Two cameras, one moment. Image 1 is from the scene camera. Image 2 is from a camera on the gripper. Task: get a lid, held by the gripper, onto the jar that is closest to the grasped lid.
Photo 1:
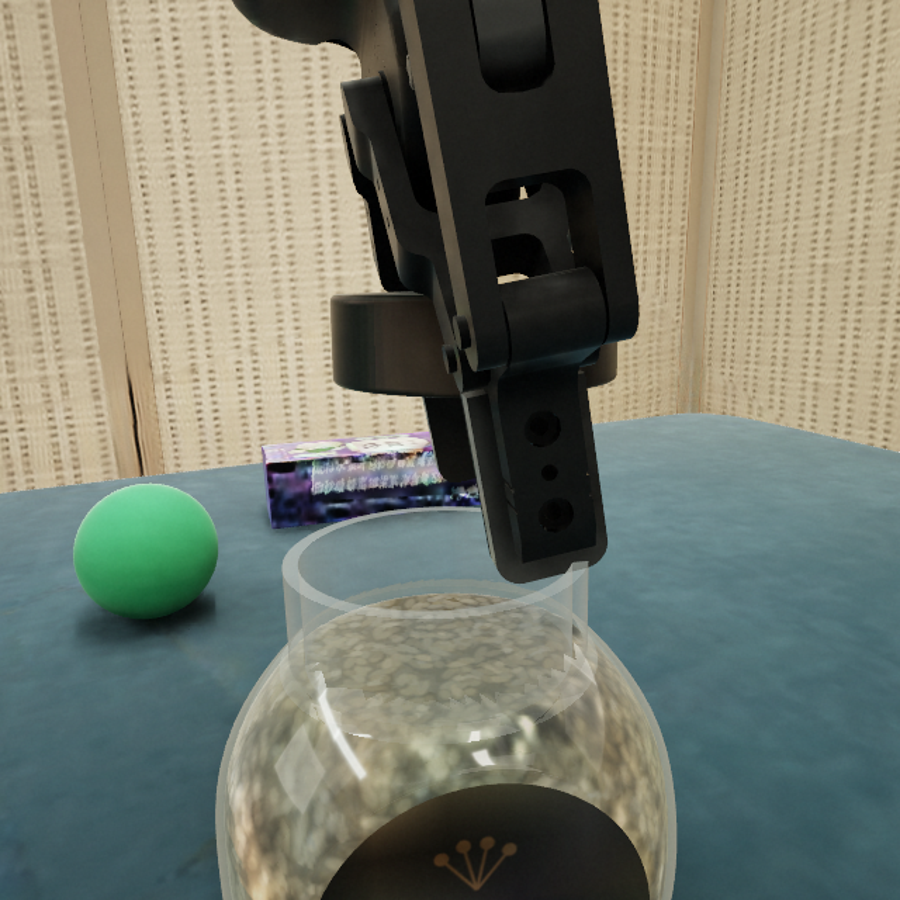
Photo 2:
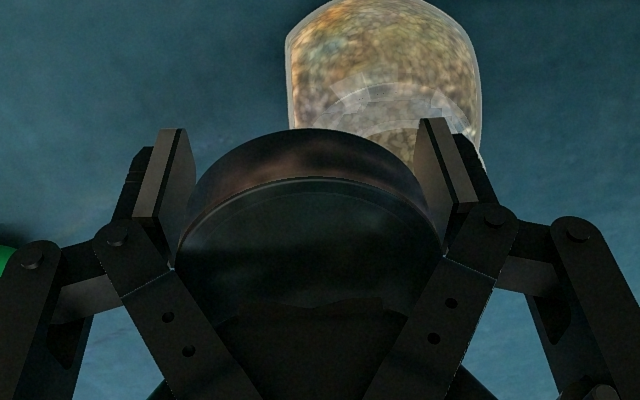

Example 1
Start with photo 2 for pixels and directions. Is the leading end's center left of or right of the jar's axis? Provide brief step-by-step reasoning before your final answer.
Leading end at (307, 232), jar at (397, 198)
Gap along the axis ≈ 30.7 mm
Pushed straight on, it lands at (303, 168)
Its miss has a component of 86.7 px left
Scale that way ≈ 3.05 px/mm
Offset = 86.7 / 3.05 = 28.4 mm
Answer: left
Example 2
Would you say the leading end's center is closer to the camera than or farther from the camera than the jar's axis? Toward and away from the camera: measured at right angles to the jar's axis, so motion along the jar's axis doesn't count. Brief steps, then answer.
Photo 2: leading end at (307, 232), jar at (397, 198)
Photo 1: leading end at (474, 377), jar at (436, 551)
Let g be the gap along the axis, d the offset away from photo 2's camera, and s the offset to the right in photo 2
s ≈ -28.4 mm
In photo 2 it looks 2.2 mm out along the axis: 0.64 g + 0.77 d + 0.1 s = 2.2
In photo 1 it looks 40.3 mm out along the axis: 0.93 g - 0.1 d - 0.34 s = 40.3
Solving: g = 30.9 mm, d = -19.1 mm
Answer: closer
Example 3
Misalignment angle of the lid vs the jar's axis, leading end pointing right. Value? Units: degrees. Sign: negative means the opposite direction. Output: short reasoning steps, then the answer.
Leading end at (307, 232)
10 mm back along its center line: (309, 257)
If it were straight, that would be at (309, 258)
The difference has a component of 0.1 px left
At about 3.87 px/mm, that's 0.1 / 3.87 = 0.0 mm
Its tail end leans asin(0.0 / 10) = 0° that way
Answer: 0
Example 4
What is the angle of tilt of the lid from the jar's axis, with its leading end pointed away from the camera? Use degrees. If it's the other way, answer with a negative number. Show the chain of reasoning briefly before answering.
If it were straight, the lid would be seen about 42° from end-on
It's seen about 41° from end-on
Its tail end leans 42 - 41 = 1° closer to the camera, so its leading end points farther from the camera
Answer: 1
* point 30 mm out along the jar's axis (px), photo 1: (431, 404)
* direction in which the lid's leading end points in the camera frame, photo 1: [0.02, 0.98, 0.22]
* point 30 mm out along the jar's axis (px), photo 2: (415, 261)
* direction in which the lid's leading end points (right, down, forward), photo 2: [-0.06, -0.61, 0.79]
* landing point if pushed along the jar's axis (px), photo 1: (476, 502)
